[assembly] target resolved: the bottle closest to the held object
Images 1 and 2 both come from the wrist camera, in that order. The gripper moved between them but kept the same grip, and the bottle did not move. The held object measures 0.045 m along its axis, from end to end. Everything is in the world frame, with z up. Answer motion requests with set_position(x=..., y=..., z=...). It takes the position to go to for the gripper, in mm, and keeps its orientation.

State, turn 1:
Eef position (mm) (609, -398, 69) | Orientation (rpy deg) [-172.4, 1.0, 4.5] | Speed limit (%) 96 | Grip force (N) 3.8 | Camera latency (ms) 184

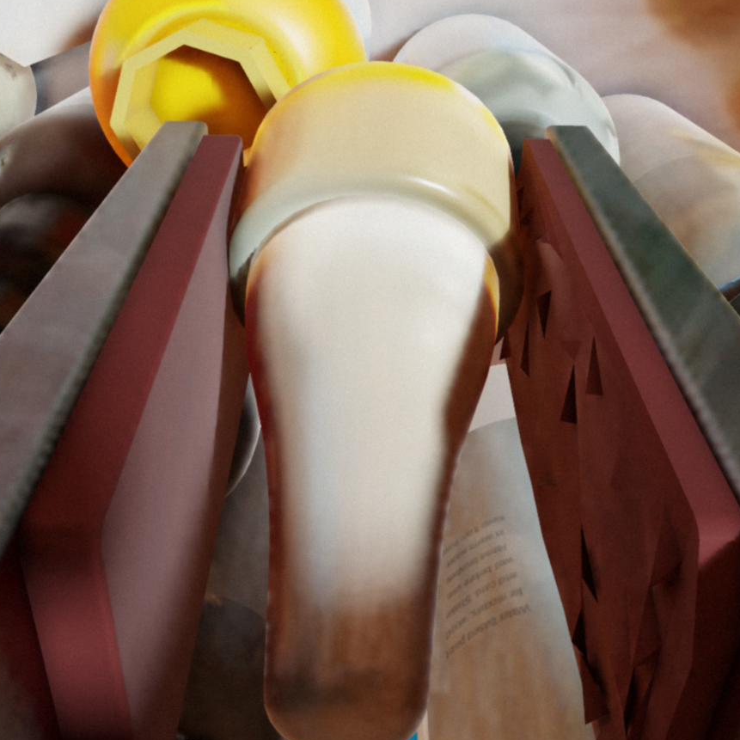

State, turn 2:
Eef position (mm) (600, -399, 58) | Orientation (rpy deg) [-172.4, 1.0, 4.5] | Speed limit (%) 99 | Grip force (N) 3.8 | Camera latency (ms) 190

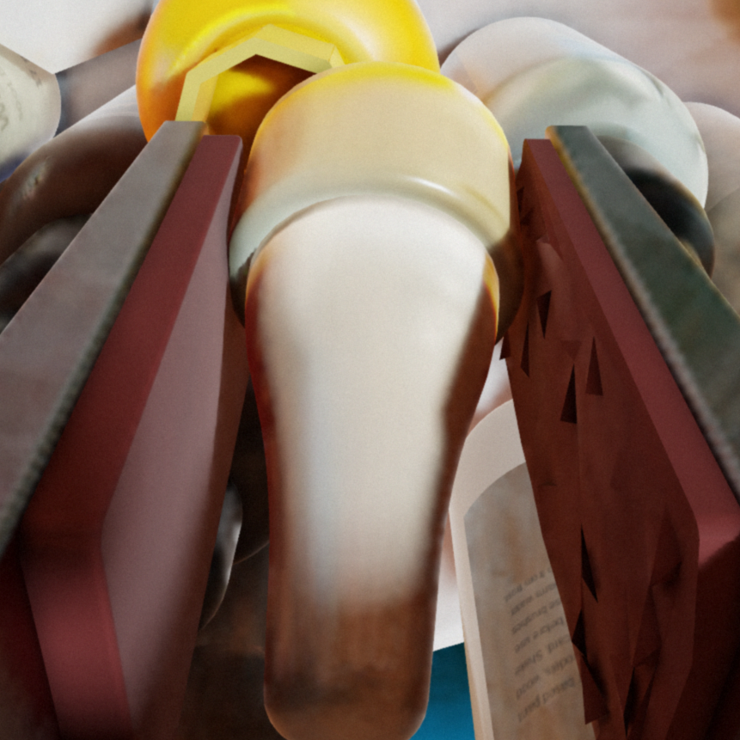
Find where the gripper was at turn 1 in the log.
(609, -398, 69)
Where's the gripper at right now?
(600, -399, 58)
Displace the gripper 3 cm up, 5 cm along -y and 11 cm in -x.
set_position(x=490, y=-449, z=88)
